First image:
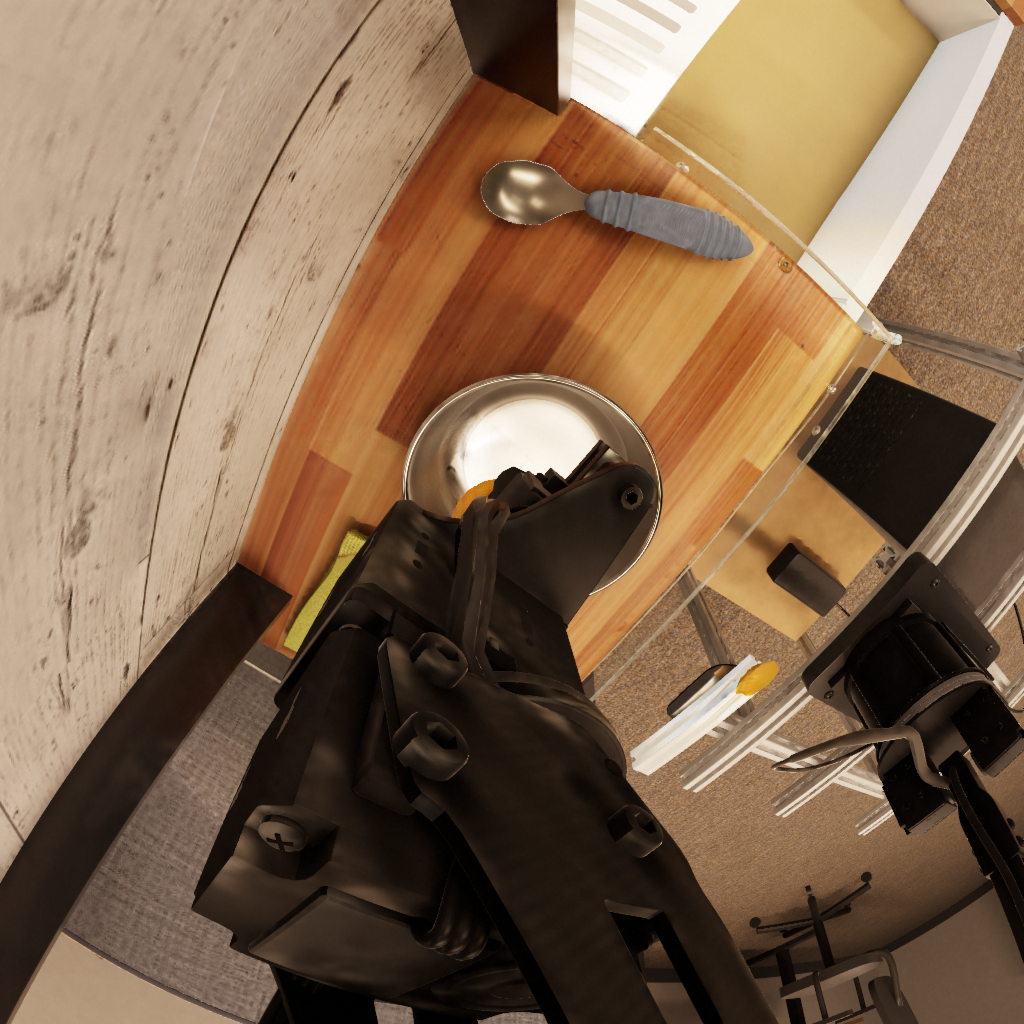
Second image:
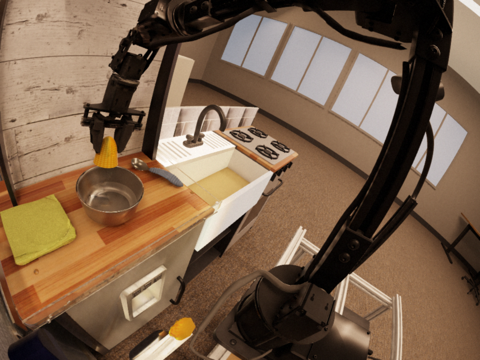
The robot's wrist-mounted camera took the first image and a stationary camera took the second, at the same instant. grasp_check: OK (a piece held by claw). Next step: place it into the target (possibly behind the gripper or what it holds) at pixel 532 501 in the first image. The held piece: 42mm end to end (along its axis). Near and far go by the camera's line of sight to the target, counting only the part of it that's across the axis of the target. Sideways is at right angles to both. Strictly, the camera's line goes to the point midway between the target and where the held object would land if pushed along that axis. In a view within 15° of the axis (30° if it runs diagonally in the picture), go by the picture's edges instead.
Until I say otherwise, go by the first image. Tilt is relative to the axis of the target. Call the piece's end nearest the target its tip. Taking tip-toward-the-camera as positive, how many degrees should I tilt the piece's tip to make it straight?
12 degrees
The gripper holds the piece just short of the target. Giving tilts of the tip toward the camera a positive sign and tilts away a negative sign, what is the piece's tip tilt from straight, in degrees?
-12°
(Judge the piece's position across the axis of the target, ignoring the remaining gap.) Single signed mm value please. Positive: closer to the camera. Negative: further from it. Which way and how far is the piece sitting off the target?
4
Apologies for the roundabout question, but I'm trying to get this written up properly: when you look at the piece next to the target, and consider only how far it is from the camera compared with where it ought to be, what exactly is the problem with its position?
It's too close to the camera
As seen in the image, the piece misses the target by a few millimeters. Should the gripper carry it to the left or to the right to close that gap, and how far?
To the right, 11 mm
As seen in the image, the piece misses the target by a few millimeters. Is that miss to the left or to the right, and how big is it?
To the left, 11 mm
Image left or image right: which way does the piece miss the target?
Image left
